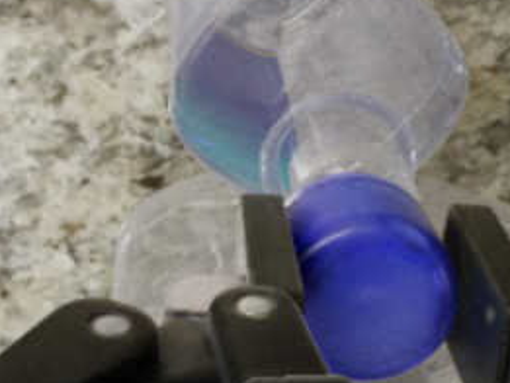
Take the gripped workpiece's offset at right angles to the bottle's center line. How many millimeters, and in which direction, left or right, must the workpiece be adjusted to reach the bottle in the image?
3.1 mm, right

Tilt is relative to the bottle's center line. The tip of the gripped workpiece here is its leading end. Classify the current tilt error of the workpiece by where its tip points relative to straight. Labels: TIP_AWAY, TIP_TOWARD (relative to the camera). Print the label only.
TIP_AWAY
